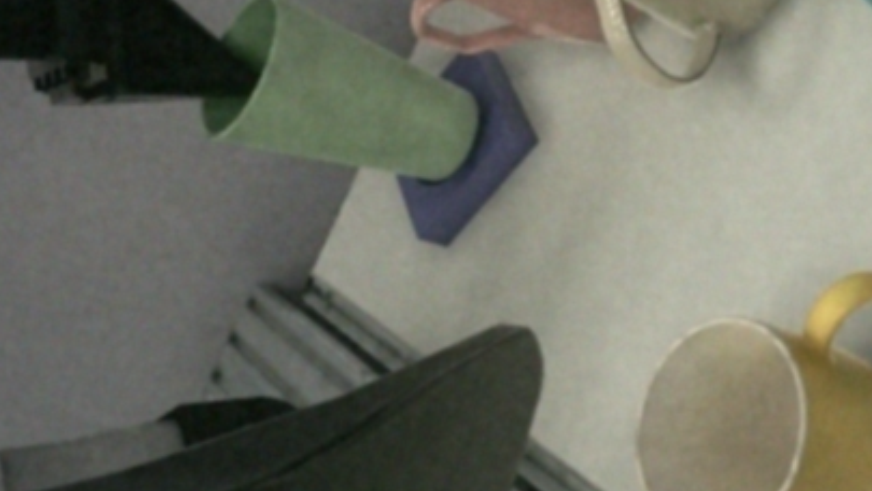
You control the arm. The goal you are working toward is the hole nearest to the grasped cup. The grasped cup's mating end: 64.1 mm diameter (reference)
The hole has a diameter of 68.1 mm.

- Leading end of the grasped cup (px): (451, 136)
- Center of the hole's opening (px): (443, 136)
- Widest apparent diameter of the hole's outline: 104 px
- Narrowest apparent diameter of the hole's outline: 57 px
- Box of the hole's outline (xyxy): [410, 88, 477, 186]
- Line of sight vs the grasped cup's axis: 63°
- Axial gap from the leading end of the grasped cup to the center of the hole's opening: 3.1 mm
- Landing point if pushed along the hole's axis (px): (455, 137)
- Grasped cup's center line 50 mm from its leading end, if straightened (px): (380, 109)
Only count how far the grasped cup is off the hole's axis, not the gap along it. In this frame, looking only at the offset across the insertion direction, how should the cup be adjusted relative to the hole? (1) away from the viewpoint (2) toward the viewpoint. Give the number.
1
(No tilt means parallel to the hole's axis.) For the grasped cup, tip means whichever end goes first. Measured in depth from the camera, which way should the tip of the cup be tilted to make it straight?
Away from the camera
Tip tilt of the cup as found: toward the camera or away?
As found, the tip is tilted 4° toward the camera.
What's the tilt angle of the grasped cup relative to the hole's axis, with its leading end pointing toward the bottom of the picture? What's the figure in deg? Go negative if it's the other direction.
-1
